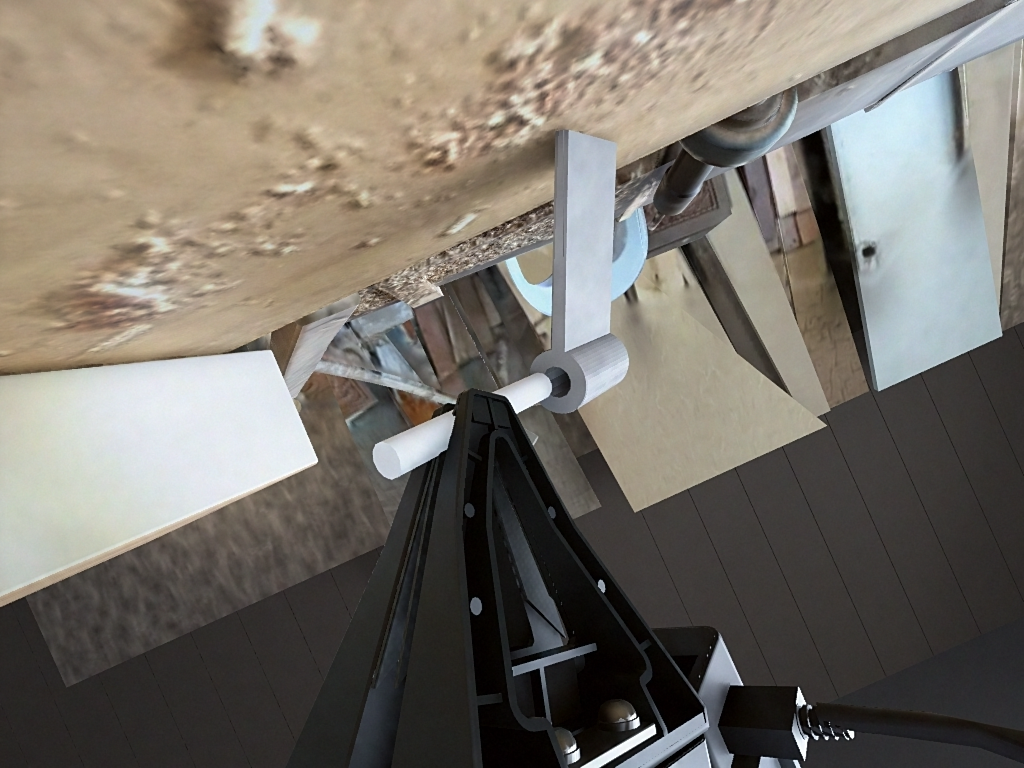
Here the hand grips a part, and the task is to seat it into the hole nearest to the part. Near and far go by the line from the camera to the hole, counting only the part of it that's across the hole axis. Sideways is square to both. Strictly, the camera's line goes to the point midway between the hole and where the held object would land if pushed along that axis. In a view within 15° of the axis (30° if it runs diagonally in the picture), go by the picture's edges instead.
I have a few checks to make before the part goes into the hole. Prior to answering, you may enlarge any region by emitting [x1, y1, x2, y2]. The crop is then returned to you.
[490, 320, 590, 420]
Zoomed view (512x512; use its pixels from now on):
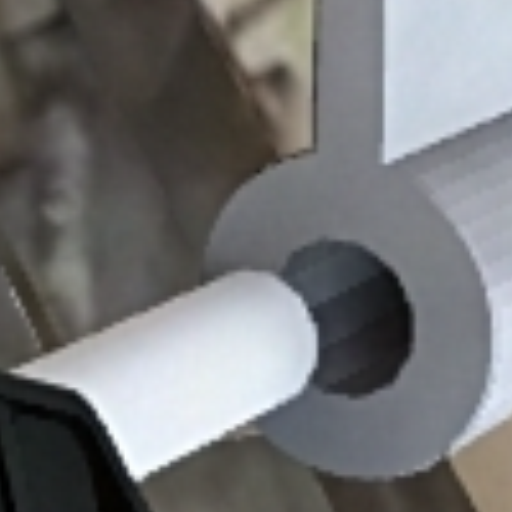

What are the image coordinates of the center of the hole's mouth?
(341, 318)

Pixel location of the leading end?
(256, 337)

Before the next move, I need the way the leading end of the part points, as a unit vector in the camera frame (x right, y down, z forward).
[0.55, -0.24, 0.80]

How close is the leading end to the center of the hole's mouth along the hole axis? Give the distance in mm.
2.7 mm

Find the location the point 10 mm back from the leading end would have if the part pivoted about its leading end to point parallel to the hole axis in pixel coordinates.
(159, 385)

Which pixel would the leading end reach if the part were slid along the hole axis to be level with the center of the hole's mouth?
(281, 324)

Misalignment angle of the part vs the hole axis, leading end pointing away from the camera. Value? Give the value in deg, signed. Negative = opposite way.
1

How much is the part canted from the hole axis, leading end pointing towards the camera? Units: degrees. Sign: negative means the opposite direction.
-1

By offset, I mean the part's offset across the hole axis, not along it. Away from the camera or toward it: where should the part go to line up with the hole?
Toward it

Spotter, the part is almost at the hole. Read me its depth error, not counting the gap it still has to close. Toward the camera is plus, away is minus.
-3.9 mm
